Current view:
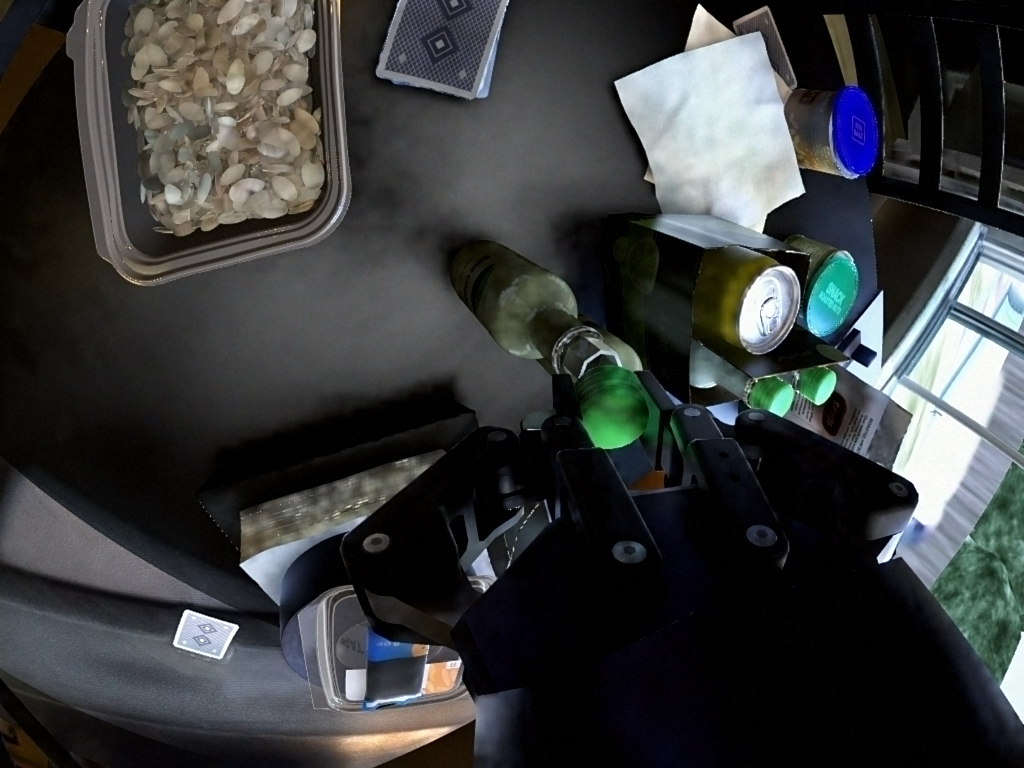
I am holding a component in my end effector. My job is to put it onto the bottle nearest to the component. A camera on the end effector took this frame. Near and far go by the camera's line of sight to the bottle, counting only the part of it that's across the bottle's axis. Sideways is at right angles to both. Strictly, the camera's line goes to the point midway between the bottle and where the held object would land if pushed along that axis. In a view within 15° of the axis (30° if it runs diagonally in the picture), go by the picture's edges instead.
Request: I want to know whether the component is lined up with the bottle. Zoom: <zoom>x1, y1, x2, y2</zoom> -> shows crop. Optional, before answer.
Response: <zoom>490, 280, 690, 480</zoom>
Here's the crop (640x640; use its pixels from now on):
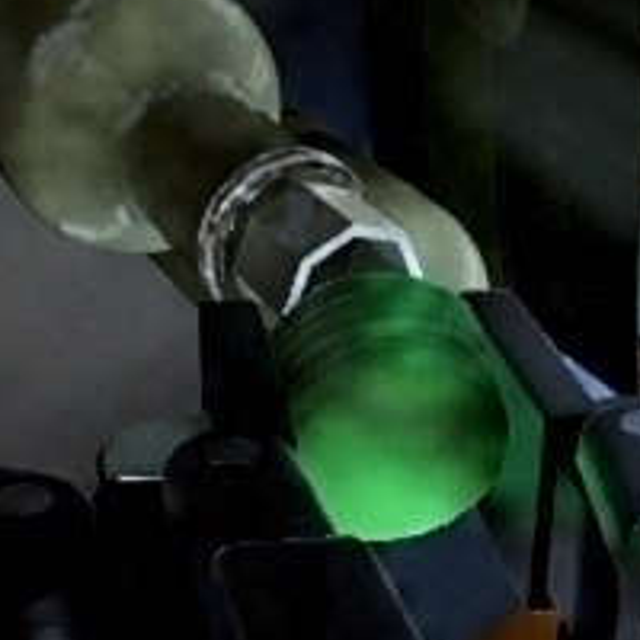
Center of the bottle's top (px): (354, 297)
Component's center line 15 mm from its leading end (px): (391, 449)
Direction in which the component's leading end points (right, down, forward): [-0.01, -0.63, 0.77]
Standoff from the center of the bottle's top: 18.5 mm
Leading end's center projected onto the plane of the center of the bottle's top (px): (290, 283)
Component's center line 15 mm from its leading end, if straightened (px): (441, 424)
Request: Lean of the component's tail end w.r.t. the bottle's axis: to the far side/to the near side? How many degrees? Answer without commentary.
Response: Near side, 8 degrees
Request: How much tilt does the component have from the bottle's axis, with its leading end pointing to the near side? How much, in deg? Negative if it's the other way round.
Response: -8
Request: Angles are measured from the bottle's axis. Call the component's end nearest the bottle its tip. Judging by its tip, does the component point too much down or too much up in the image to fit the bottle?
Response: up
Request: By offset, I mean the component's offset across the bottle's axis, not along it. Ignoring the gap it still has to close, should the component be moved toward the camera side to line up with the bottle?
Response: No
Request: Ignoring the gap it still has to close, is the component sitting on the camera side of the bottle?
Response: Yes
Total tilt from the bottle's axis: 22 degrees
